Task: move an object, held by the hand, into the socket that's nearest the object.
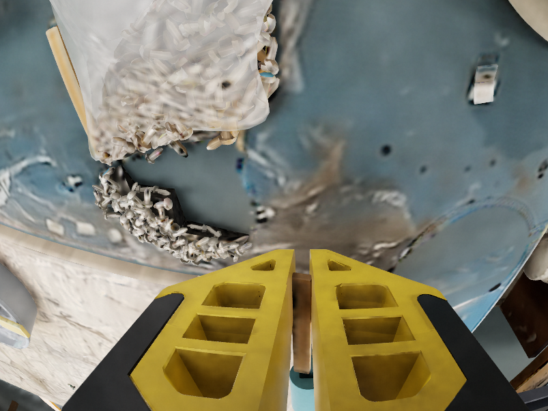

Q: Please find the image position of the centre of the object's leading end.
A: (302, 370)
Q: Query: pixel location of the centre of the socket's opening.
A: (307, 374)
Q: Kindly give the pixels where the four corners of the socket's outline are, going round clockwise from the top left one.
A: (298, 369), (316, 369), (317, 378), (298, 378)
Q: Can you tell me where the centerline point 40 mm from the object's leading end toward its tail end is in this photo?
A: (301, 290)
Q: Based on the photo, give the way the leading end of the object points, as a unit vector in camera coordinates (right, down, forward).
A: [0.01, 0.92, 0.39]
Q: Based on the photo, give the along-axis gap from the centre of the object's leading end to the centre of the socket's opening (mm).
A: 13 mm
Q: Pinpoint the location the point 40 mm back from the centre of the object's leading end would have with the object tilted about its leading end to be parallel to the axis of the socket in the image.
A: (301, 299)
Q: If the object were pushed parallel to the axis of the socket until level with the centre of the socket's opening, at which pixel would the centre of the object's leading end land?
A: (302, 385)
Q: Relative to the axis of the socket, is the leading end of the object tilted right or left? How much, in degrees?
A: 0°
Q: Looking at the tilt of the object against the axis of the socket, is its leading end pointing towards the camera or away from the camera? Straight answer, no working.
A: Towards
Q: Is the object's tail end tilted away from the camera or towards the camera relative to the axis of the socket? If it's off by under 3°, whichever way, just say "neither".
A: Away
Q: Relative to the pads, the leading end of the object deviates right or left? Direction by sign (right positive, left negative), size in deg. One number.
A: 0
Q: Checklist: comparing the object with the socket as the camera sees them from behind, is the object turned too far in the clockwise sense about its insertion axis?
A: Yes
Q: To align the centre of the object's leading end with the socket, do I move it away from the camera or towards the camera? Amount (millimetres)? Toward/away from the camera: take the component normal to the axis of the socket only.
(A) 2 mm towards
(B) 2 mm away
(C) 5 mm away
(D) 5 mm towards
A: C
